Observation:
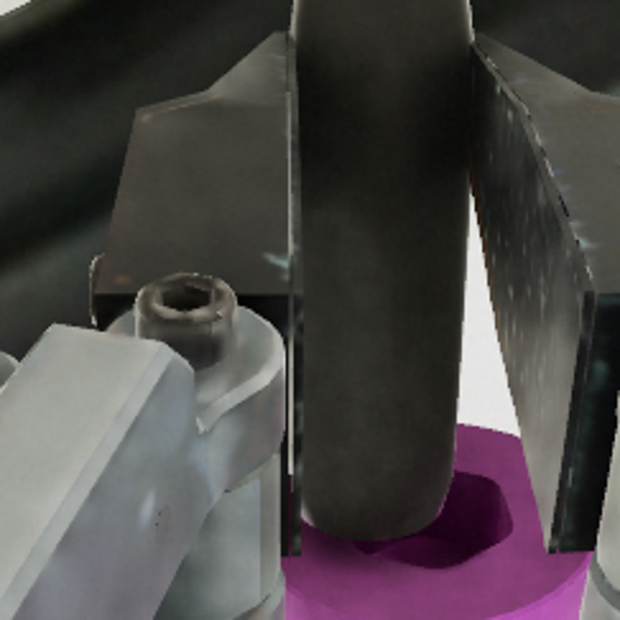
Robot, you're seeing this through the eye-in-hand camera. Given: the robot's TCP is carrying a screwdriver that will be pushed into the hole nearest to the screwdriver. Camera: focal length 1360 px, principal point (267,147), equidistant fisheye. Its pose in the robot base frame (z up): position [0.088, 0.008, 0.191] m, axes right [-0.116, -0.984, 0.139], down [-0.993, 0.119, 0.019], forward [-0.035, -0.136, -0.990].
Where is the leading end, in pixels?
(367,509)

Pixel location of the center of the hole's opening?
(427,514)

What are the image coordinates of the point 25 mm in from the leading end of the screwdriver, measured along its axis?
(374,304)

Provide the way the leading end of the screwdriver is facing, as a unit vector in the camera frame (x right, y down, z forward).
[0.00, 0.95, 0.31]

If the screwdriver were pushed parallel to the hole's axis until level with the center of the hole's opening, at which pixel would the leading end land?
(367,518)

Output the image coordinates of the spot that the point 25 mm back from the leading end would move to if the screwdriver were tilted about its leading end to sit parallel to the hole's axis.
(360,310)

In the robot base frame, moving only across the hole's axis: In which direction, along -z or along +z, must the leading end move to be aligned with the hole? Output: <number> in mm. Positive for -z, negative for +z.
-1

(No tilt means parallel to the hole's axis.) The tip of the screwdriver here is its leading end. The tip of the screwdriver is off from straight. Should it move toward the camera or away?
away

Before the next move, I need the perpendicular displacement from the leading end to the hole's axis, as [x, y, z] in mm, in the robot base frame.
[-0.4, -6.6, 1.1]

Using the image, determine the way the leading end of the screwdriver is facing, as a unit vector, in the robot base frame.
[-0.95, 0.07, -0.29]

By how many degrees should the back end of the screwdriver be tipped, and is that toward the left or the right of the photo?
3°, toward the left.

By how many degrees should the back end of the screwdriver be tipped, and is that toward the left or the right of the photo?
3°, toward the left.

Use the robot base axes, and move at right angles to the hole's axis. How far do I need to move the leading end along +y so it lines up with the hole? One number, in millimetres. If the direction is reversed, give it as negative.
-7
